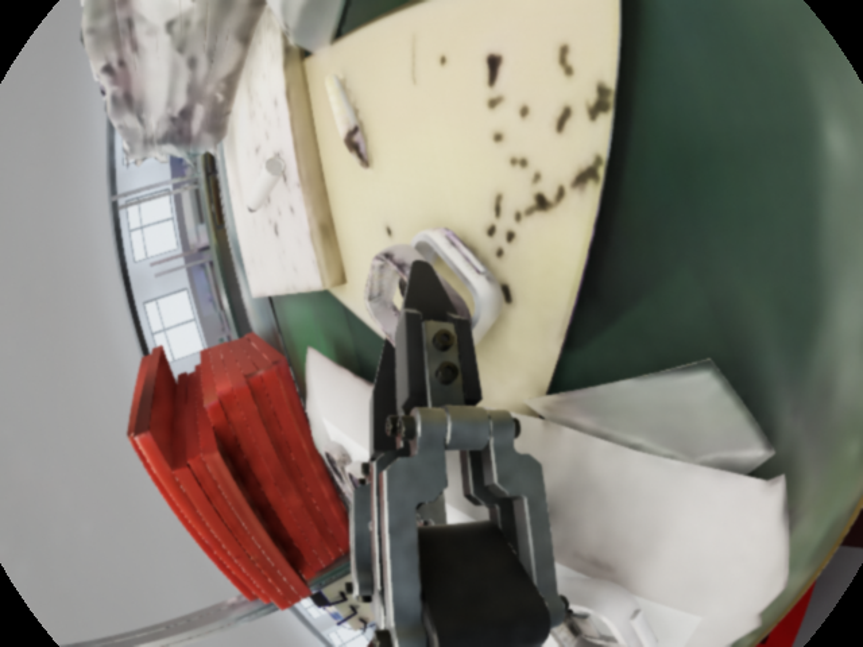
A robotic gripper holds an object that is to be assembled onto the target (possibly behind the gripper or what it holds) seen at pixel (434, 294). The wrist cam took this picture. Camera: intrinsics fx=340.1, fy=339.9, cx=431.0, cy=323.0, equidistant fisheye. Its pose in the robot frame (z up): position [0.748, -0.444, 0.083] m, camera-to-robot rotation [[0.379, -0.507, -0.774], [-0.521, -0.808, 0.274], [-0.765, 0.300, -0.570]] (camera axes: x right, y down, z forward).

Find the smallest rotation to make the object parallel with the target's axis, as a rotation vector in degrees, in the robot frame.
[-7, 1, 0]

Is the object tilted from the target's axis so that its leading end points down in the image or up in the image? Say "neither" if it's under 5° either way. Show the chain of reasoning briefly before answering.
Leading end at (421, 305)
10 mm back along its center line: (403, 314)
If it were straight, that would be at (402, 311)
The difference has a component of 2.9 px down in the image
At about 2.45 px/mm, that's 2.9 / 2.45 = 1.2 mm
Its rear end leans asin(1.2 / 10) = 7° that way, so its leading end points up in the image
So: up

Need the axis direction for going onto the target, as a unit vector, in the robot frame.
[0.00, 0.00, -1.00]

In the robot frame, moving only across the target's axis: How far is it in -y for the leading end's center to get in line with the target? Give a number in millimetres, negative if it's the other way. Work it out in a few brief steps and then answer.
Move down in the image ≈ -2.5 mm, along [-0.41, -0.91, 0.00]
Move away from the camera ≈ -4.3 mm, along [-0.91, 0.41, 0.00]
y: -2.5 × -0.91 + -4.3 × 0.41 = 0.5 mm
So: -0.5

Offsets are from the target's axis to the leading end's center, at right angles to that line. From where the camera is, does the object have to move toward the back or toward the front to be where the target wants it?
front

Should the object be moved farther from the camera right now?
No

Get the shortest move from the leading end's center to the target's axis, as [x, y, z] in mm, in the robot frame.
[4.9, 0.5, 0.0]

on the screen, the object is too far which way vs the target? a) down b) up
a

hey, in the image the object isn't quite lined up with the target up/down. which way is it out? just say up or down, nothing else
down
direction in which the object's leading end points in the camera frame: [0.71, -0.41, 0.58]
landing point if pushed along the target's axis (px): (430, 302)
